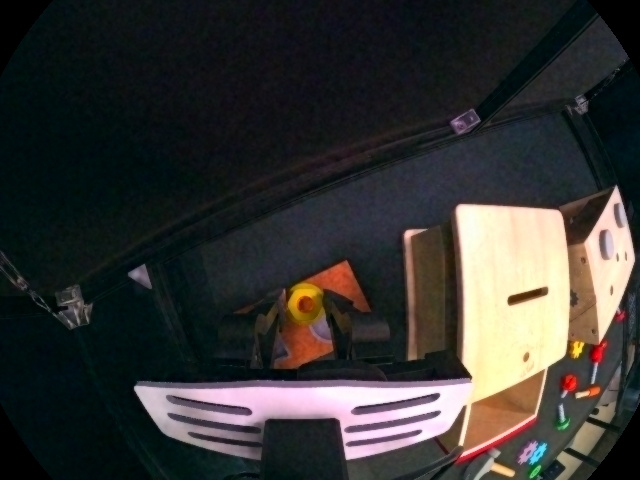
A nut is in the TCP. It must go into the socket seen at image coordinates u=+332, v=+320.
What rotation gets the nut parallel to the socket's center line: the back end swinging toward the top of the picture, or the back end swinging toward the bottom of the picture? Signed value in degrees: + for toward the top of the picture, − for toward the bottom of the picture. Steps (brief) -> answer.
Leading end at (305, 304)
10 mm back along its center line: (305, 304)
If it were straight, that would be at (305, 305)
The difference has a component of 1.2 px toward the top of the picture
At about 1.26 px/mm, that's 1.2 / 1.26 = 1.0 mm
Its back end leans asin(1.0 / 10) = 6° that way, so its leading end points toward the bottom of the picture
Answer: -6

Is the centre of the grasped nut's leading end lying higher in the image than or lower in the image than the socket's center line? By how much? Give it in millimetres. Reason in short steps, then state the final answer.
Leading end at (305, 304), socket at (332, 320)
Gap along the axis ≈ 24.9 mm
Pushed straight in, it lands at (305, 301)
Its miss has a component of 19.4 px toward the top of the picture
Scale that way ≈ 1.06 px/mm
Offset = 19.4 / 1.06 = 18.3 mm
Answer: Higher, 18.3 mm

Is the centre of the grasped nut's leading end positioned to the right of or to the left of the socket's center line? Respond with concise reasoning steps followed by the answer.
Leading end at (305, 304), socket at (332, 320)
Gap along the axis ≈ 24.9 mm
Pushed straight in, it lands at (305, 301)
Its miss has a component of 27.4 px to the left
Scale that way ≈ 1.08 px/mm
Offset = 27.4 / 1.08 = 25.4 mm
Answer: Left

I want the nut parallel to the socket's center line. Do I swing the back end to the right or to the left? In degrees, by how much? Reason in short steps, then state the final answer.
Leading end at (305, 304)
10 mm back along its center line: (305, 304)
If it were straight, that would be at (305, 305)
The difference has a component of 0.1 px to the left
At about 1.28 px/mm, that's 0.1 / 1.28 = 0.1 mm
Its back end leans asin(0.1 / 10) = 1° that way, so its leading end points to the right
Answer: Right, 1 degree

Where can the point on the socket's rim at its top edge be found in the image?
(332, 300)

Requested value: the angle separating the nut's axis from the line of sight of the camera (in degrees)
0 degrees

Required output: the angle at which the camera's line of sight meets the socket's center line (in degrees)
12 degrees

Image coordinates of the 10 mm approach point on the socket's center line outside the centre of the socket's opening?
(333, 322)

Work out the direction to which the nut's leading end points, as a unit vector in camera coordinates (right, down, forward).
[-0.06, 0.25, 0.97]

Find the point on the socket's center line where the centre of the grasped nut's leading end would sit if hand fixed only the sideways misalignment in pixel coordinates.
(335, 325)
